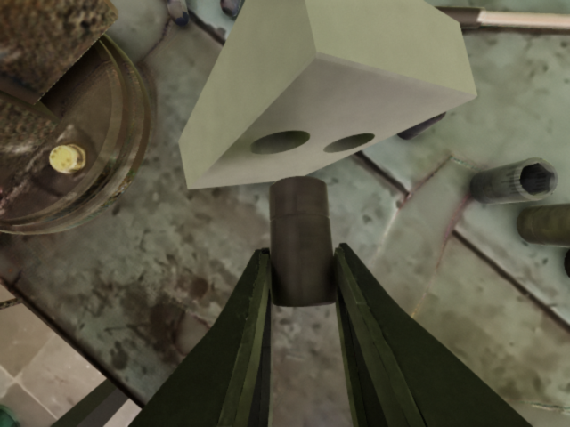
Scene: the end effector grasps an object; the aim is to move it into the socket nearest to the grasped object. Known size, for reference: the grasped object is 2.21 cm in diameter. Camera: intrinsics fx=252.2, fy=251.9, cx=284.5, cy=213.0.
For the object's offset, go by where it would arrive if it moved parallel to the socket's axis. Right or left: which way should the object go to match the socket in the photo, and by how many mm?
Left, 3 mm

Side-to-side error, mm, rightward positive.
3 mm

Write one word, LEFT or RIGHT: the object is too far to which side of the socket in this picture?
RIGHT

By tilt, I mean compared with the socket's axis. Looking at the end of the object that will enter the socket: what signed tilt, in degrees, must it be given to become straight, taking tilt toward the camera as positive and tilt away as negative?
13°

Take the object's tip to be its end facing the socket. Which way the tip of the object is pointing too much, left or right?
It points too much to the right.

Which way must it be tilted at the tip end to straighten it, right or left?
left
